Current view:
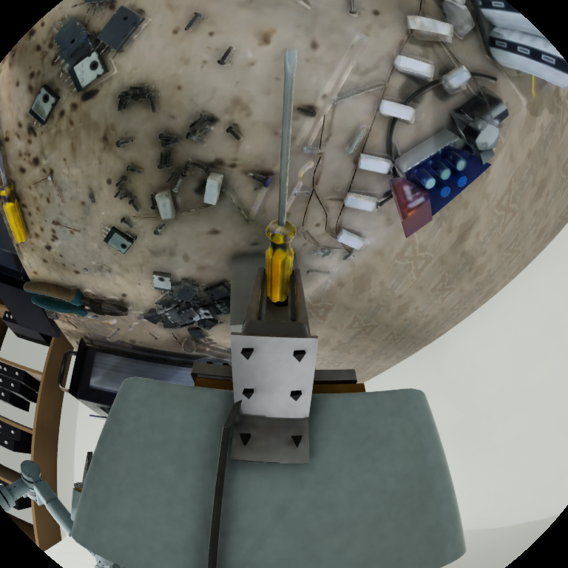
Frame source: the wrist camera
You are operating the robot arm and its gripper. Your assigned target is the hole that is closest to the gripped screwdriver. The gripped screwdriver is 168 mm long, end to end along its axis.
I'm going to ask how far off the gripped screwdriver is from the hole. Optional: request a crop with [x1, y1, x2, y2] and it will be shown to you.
[210, 230, 350, 370]
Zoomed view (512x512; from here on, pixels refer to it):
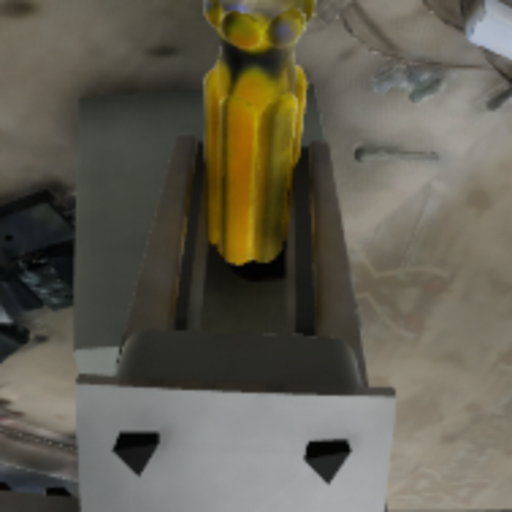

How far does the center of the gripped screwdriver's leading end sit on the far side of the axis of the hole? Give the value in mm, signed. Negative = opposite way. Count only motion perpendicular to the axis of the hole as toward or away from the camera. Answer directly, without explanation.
-6

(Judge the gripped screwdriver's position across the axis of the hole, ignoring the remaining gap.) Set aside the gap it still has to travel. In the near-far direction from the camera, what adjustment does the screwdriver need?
Move it farther from the camera.

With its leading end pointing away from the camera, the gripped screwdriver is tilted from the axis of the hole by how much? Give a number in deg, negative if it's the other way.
-1

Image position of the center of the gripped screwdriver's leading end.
(247, 238)

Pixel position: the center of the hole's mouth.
(264, 242)

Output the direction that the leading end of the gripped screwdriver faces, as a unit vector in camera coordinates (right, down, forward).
[-0.05, 0.63, 0.77]

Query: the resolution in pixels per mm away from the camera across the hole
3.5

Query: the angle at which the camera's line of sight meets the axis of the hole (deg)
36°

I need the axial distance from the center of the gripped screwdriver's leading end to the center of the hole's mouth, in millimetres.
9 mm

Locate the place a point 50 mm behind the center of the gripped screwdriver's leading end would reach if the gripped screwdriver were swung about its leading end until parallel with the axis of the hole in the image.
(251, 72)

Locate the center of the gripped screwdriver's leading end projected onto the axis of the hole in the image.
(265, 218)

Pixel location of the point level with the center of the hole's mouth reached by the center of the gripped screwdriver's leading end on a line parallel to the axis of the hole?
(246, 261)
